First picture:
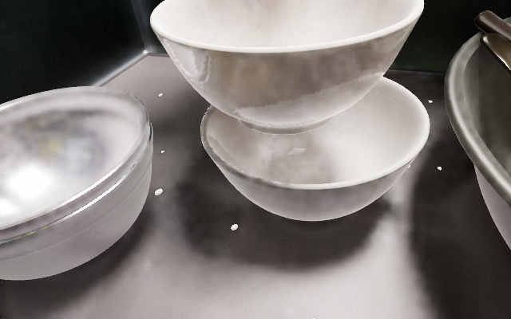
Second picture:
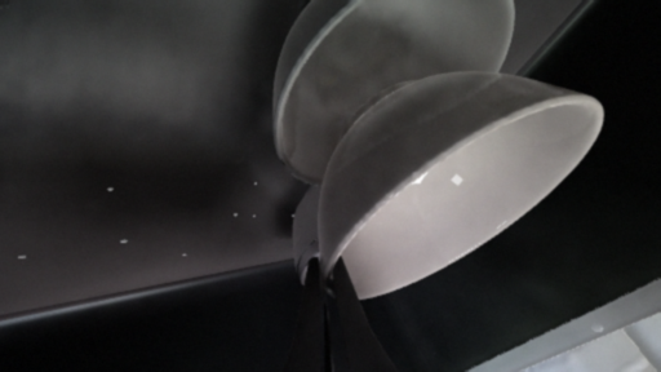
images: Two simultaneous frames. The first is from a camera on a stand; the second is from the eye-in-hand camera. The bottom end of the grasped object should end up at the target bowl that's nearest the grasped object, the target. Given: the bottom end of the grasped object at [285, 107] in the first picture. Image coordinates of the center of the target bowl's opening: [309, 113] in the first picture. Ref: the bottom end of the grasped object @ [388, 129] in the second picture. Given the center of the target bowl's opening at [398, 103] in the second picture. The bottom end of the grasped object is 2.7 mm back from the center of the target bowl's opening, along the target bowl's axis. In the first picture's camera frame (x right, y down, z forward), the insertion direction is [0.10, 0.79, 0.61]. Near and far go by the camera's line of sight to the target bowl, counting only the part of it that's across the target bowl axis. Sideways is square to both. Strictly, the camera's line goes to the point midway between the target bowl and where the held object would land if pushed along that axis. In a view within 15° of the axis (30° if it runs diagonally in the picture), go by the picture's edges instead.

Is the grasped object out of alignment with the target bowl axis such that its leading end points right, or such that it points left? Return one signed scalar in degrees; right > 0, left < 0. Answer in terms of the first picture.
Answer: -2

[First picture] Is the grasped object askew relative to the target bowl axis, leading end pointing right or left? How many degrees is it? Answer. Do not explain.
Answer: Left, 2°

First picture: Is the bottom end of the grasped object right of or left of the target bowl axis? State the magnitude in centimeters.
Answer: Left, 1.23 cm

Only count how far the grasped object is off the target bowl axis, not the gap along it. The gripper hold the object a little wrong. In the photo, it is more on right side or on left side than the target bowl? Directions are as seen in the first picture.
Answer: Left side

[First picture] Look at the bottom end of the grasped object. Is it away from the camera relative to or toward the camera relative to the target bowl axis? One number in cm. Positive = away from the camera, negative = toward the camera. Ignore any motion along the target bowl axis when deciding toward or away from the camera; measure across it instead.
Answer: 0.24

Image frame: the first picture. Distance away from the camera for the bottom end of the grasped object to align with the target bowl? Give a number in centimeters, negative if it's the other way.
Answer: -0.24

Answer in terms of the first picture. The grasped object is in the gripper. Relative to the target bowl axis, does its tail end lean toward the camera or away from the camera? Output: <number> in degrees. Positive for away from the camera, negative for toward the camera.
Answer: 0

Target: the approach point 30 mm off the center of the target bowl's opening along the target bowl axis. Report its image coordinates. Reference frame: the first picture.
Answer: [308, 57]

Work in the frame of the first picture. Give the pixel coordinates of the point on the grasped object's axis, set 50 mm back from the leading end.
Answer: [282, 7]

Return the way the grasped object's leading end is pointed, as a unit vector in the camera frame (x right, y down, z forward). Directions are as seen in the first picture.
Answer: [0.07, 0.79, 0.61]

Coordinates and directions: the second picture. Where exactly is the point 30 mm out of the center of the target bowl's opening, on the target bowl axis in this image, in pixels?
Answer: [438, 152]

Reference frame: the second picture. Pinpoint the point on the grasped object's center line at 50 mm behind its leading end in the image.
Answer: [455, 215]

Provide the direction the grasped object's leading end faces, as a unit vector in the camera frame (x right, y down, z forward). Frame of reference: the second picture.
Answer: [-0.43, -0.74, 0.52]

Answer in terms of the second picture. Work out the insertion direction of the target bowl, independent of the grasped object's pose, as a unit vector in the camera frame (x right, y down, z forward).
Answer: [-0.43, -0.76, 0.49]

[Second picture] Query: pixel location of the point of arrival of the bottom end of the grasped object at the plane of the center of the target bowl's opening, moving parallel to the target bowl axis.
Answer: [385, 125]

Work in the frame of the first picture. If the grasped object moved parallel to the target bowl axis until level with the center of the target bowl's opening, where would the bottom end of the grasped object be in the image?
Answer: [285, 111]

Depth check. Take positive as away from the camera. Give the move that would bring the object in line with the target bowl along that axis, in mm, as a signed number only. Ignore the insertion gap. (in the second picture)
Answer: -7.2

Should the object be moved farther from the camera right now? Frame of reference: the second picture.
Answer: No

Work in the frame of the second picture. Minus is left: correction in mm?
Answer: 10.3 mm

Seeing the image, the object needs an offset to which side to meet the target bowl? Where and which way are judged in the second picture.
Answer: The right
